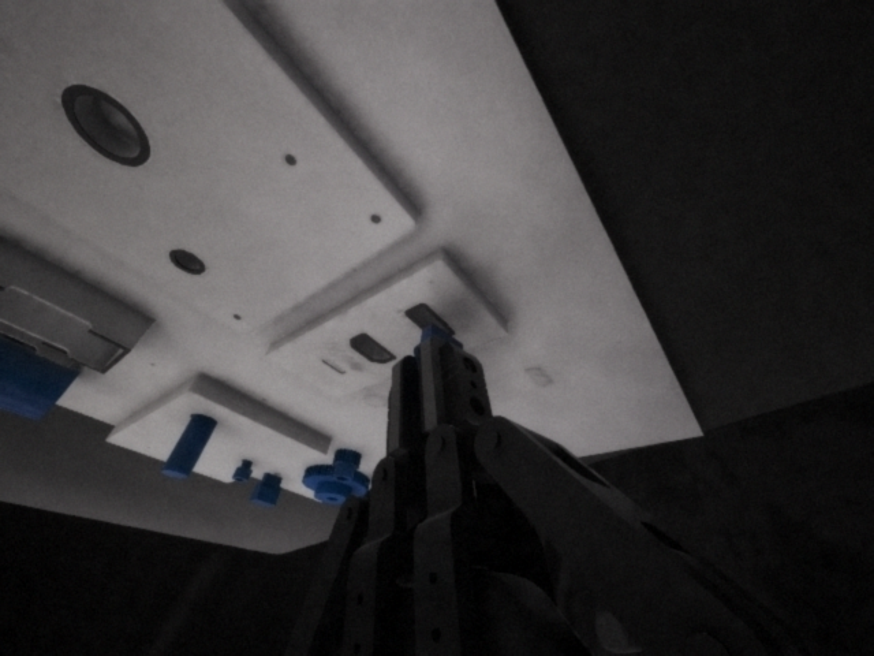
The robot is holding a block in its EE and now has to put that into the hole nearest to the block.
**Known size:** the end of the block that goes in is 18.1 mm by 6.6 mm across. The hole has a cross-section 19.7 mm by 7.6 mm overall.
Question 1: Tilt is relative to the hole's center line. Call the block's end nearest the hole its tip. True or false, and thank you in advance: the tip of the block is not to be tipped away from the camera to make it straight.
True

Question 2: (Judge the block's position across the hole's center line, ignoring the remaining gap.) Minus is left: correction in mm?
-6 mm

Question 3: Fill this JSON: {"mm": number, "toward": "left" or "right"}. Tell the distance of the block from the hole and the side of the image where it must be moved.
{"mm": 6, "toward": "left"}

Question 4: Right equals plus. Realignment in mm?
-6 mm

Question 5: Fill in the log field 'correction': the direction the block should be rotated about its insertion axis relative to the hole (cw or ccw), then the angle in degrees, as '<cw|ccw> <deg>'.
cw 12

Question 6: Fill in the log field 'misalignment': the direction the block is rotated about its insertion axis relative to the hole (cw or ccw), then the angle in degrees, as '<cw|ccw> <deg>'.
ccw 12
